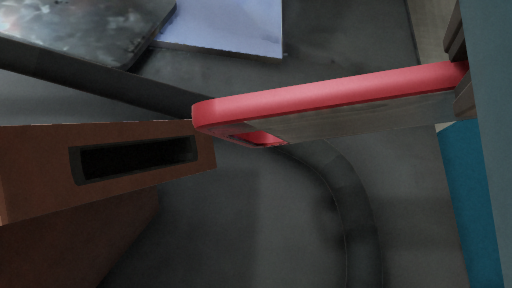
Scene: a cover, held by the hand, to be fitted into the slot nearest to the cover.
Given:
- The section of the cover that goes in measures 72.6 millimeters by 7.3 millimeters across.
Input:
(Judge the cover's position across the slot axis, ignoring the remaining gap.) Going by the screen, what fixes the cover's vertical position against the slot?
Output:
Bring it lower
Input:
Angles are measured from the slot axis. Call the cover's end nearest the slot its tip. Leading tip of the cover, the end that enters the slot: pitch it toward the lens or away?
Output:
Away
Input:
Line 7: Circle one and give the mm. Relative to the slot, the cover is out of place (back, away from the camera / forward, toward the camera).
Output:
Back, away from the camera, 8 mm
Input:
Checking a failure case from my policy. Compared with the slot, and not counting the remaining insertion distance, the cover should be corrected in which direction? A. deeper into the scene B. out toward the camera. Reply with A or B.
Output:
B
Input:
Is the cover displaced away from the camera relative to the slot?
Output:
Yes
